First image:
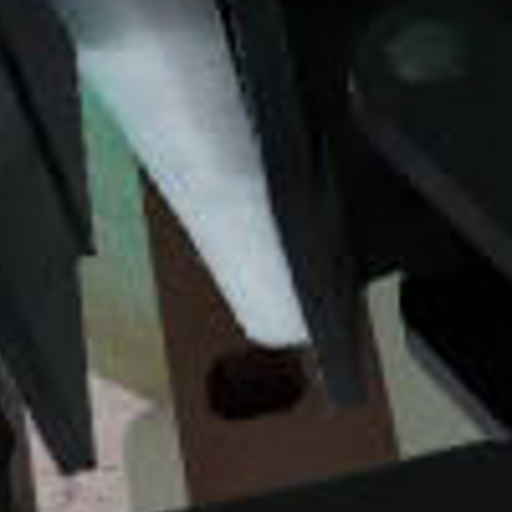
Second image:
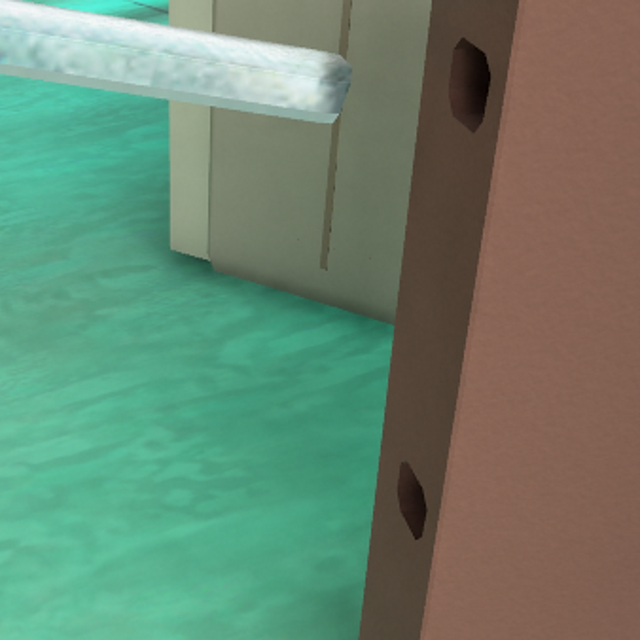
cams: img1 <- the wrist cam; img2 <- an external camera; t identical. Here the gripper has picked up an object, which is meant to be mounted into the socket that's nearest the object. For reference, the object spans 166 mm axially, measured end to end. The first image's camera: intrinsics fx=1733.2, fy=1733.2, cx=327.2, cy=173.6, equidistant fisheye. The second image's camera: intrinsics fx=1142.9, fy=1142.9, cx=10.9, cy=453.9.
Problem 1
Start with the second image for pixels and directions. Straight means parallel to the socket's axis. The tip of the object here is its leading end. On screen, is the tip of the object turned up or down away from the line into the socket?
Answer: down

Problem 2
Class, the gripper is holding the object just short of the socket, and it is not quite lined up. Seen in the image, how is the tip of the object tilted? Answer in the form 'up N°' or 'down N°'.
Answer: down 13.7°

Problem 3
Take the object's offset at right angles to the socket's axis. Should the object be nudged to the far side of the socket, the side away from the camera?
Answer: No

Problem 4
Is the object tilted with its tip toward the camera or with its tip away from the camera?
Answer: It's tilted 4.7° with its tip away from the camera.
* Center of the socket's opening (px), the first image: (254, 382)
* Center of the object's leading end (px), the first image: (292, 315)
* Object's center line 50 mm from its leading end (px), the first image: (240, 200)
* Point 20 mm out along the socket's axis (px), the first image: (226, 309)
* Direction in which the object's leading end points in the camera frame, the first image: [0.07, 0.27, 0.96]
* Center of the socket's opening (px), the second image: (468, 85)
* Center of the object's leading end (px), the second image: (336, 89)
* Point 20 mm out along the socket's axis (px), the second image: (291, 101)
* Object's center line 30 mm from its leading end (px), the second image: (90, 47)
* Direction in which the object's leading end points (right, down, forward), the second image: [0.99, 0.12, 0.12]
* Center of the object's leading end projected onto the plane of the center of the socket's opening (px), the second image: (447, 79)
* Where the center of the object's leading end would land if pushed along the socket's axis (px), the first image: (306, 362)

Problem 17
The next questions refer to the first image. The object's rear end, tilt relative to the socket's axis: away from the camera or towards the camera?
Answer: Towards

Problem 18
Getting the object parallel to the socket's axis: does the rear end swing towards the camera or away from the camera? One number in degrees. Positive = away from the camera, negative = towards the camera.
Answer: +14.3
